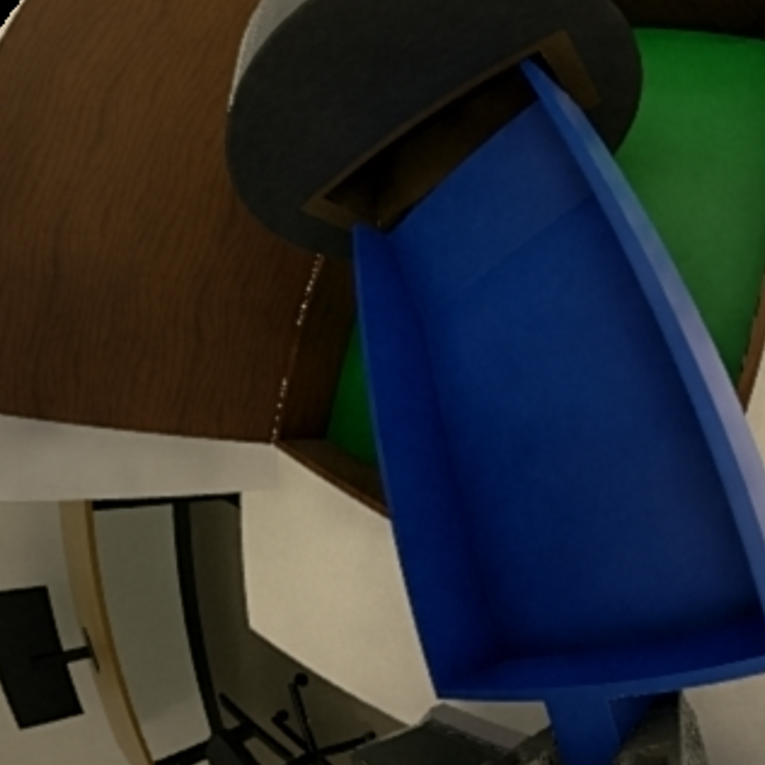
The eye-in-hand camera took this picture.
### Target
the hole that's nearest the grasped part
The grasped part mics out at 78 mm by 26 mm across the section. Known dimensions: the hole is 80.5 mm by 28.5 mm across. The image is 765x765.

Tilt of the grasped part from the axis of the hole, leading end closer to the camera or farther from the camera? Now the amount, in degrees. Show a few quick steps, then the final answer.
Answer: If it were straight, the grasped part would be seen about 48° from end-on
It's seen about 39° from end-on
Its back end leans 48 - 39 = 9° closer to the camera, so its leading end points farther from the camera
Answer: farther, 9°

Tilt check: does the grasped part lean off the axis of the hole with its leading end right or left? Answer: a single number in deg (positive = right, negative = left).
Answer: 2

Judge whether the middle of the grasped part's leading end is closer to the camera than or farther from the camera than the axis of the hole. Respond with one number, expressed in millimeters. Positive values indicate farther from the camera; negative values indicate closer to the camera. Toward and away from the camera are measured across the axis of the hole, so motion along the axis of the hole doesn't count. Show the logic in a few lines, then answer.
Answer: Leading end at x=458, y=165, hole at x=445, y=145
Gap along the axis ≈ 7.2 mm
Pushed straight in, it lands at x=453, y=150
Its miss has a component of 7.1 px farther from the camera
Scale that way ≈ 2.11 px/mm
Offset = 7.1 / 2.11 = 3.4 mm
Answer: 3.4

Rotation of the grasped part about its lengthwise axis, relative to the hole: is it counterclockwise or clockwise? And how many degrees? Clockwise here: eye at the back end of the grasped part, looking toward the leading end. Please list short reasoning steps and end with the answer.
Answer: Across its leading end, its midline runs from x=382, y=240 to x=556, y=84
Matched to the hole, that would run from x=366, y=231 to x=569, y=101
So it's rolled about 11° counterclockwise
Answer: counterclockwise, 11°
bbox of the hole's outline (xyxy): [322, 49, 575, 226]
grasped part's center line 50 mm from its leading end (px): x=494, y=289
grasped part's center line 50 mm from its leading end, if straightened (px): x=504, y=302
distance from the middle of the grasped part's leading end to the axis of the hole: 3.9 mm
